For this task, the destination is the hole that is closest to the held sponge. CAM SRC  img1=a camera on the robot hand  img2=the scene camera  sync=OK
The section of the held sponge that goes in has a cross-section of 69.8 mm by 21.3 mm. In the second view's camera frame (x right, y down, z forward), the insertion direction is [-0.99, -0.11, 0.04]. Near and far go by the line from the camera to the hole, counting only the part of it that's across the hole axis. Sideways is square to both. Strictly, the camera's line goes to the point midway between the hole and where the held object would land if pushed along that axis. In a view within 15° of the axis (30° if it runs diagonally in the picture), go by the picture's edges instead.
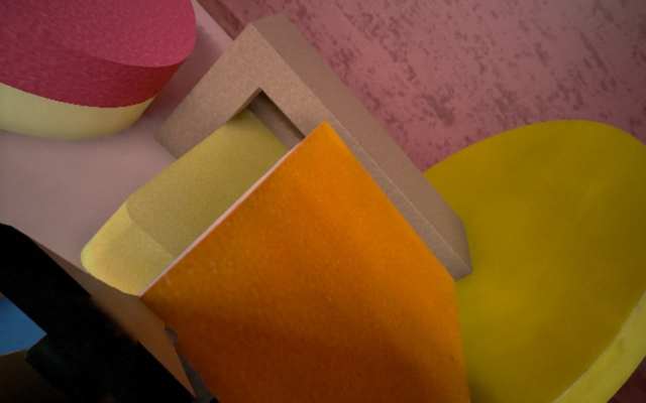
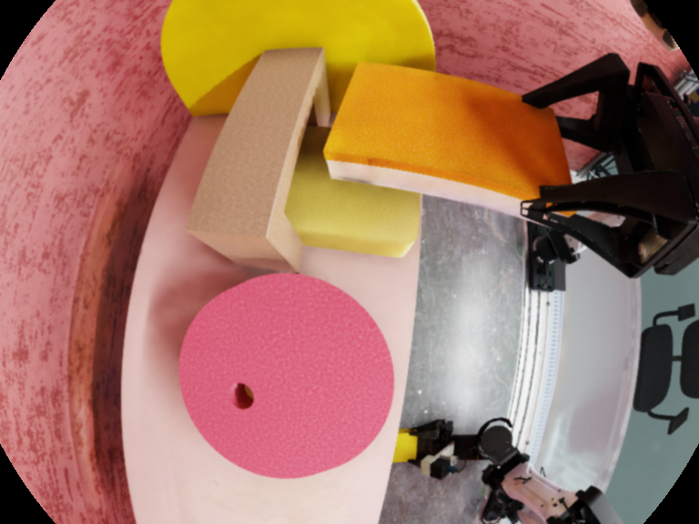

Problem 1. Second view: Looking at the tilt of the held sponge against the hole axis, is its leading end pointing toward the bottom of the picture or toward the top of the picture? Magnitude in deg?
2° up

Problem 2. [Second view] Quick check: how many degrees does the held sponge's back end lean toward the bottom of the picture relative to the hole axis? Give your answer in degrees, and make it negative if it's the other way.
2

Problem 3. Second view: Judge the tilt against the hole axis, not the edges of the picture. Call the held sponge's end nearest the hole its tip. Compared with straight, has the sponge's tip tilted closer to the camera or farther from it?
Farther from the camera.

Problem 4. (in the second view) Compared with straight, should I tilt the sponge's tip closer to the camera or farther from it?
Closer to the camera.

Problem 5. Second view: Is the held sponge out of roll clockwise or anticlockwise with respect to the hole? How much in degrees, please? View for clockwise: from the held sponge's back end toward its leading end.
1° clockwise

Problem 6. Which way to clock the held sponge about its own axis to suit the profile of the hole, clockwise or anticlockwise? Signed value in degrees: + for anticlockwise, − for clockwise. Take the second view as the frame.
1

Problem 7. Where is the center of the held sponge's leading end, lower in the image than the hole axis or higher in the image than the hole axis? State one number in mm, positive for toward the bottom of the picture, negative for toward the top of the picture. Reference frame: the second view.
-26

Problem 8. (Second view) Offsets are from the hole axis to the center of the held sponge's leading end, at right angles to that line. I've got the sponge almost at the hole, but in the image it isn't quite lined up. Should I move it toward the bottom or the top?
bottom
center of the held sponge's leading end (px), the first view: [368, 219]
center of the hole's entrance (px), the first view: [306, 175]
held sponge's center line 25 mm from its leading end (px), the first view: [357, 256]
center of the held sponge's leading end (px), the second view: [345, 113]
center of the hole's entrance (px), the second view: [303, 160]
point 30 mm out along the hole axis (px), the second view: [360, 165]
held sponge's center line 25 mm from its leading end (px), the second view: [394, 119]
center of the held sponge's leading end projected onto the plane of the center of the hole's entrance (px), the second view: [307, 111]
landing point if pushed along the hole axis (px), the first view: [373, 192]

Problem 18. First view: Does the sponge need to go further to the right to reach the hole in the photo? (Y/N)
N

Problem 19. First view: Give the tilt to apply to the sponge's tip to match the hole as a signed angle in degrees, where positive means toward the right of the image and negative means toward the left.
-3°
